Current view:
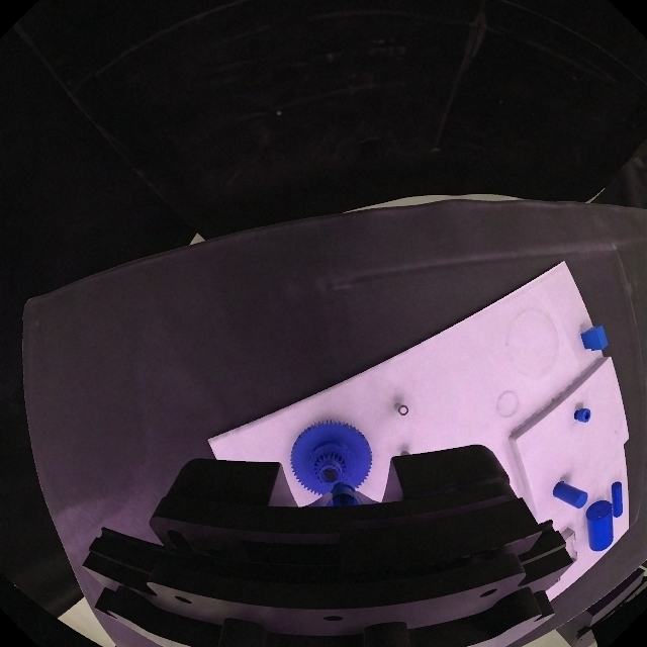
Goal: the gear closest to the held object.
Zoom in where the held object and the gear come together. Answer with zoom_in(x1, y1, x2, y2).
zoom_in(280, 440, 390, 550)
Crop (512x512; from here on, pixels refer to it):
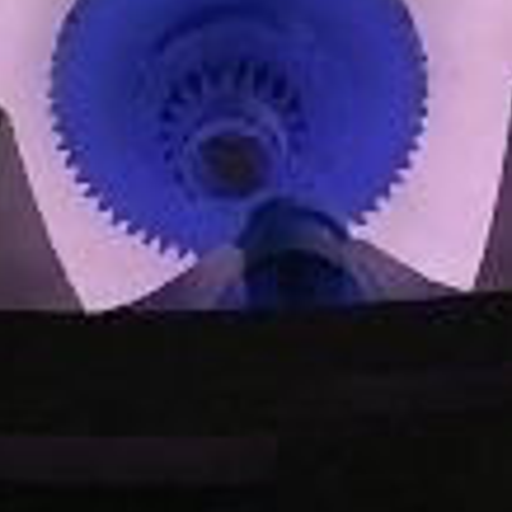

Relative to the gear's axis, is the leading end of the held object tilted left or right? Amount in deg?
1° right

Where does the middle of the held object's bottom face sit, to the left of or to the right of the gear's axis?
Right

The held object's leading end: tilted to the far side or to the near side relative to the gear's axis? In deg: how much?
3° to the near side

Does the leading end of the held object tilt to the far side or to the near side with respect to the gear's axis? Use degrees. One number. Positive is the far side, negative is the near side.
-3

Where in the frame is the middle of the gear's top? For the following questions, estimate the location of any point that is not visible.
(230, 164)

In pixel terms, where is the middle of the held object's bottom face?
(293, 244)

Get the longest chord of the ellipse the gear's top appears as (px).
109

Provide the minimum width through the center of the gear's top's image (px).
98

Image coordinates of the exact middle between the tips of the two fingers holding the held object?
(287, 269)

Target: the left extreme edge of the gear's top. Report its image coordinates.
(175, 164)

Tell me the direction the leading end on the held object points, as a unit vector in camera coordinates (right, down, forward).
[0.06, 0.10, 0.99]

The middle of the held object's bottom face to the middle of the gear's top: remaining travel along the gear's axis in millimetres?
26 mm

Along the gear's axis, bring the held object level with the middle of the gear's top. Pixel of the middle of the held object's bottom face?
(289, 173)
